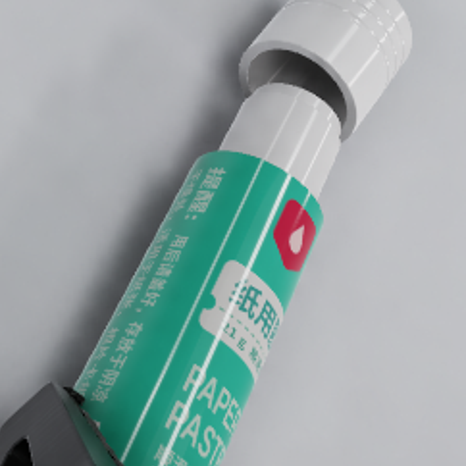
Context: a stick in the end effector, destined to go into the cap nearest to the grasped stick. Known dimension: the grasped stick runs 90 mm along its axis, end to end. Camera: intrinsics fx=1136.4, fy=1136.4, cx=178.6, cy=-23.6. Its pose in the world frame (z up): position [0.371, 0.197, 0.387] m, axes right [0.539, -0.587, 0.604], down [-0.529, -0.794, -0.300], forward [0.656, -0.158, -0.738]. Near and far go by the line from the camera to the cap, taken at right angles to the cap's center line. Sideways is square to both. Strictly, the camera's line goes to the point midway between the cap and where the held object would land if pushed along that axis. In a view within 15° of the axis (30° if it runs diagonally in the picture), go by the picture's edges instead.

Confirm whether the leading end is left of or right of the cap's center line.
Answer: Right

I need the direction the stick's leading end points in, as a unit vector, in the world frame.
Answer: [0.98, 0.19, 0.01]

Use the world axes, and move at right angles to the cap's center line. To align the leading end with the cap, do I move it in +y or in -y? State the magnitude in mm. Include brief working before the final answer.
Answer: Move right ≈ -2.3 mm, along [0.00, -0.92, 0.40]
Move away from the camera ≈ -0.4 mm, along [0.00, -0.40, -0.92]
y: -2.3 × -0.92 + -0.4 × -0.4 = 2.3 mm
Final answer: +y, 2.3 mm

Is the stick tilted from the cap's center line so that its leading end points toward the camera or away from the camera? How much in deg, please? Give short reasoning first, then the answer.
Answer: If it were straight, the stick would be seen about 50° from end-on
It's seen about 56° from end-on
Its rear end leans 56 - 50 = 6° away from the camera, so its leading end points toward the camera
Final answer: Toward, 6°

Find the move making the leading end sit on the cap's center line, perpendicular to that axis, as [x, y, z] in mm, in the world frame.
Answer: [0.0, 2.3, -0.5]
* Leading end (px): (296, 115)
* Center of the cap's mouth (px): (296, 95)
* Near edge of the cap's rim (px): (319, 65)
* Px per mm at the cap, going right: 5.4
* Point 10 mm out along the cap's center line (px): (270, 127)
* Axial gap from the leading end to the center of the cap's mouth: 3.5 mm
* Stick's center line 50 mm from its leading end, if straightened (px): (145, 309)
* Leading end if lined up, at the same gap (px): (287, 106)
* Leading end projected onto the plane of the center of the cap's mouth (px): (304, 103)
